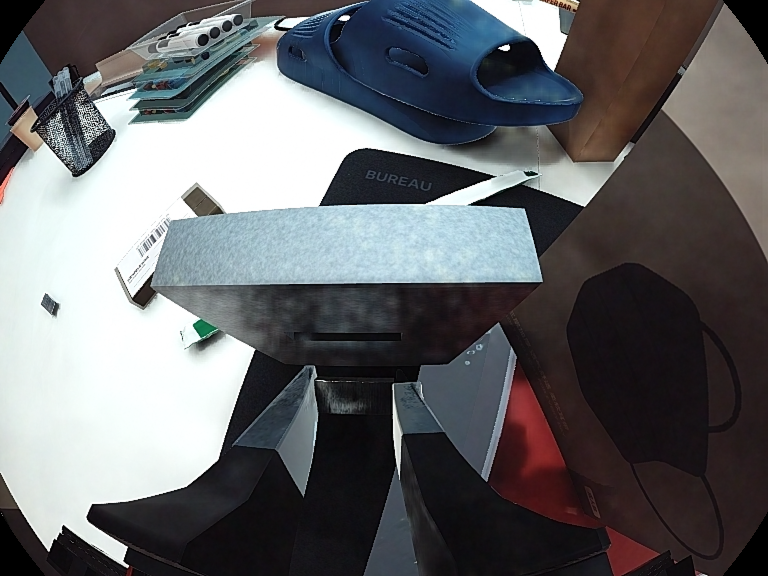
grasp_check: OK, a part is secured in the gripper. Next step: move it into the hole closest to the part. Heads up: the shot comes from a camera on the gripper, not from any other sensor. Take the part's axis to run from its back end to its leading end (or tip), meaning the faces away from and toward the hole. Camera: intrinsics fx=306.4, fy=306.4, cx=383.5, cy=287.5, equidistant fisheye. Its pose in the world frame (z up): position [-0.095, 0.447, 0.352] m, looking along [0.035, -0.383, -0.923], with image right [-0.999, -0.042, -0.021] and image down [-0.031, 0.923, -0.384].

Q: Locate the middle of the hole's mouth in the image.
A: [343, 337]
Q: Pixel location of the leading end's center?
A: [351, 378]
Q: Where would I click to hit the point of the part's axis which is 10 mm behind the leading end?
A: [352, 405]
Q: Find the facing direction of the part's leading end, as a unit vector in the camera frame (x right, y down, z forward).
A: [-0.01, -1.00, 0.05]
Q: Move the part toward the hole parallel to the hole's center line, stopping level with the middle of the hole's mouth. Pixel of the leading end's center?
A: [352, 350]
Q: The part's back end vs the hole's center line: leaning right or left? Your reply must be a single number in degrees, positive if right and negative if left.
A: 2.4
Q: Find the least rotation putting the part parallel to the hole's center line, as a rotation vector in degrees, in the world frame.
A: [20, 1, 0]
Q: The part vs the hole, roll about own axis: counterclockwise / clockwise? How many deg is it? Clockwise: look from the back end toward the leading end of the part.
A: Counterclockwise, 1.0 degrees
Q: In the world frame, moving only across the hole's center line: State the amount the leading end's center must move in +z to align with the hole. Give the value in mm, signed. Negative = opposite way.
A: 21
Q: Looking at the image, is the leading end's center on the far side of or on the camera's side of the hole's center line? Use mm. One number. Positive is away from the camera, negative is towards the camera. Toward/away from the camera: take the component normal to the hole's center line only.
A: 21
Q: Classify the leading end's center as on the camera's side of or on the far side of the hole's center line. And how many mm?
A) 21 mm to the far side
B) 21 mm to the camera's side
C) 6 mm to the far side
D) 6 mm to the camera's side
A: A
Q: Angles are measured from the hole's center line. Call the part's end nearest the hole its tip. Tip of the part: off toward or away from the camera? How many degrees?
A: Toward, 19.4°
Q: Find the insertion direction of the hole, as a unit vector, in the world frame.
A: [0.05, -1.00, 0.00]
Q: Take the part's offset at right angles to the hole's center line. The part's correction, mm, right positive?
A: -3 mm
